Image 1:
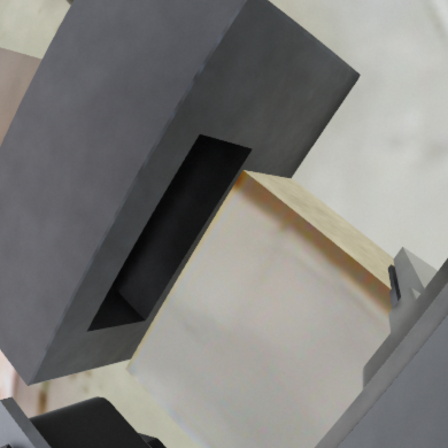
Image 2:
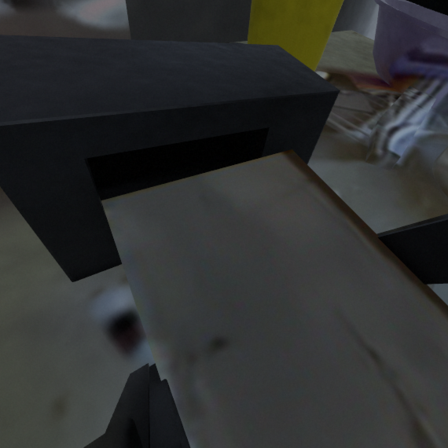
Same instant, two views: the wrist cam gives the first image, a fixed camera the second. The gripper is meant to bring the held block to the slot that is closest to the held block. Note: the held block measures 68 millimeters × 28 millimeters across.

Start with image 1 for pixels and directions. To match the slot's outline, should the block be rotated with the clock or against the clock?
with

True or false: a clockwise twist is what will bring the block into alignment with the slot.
True
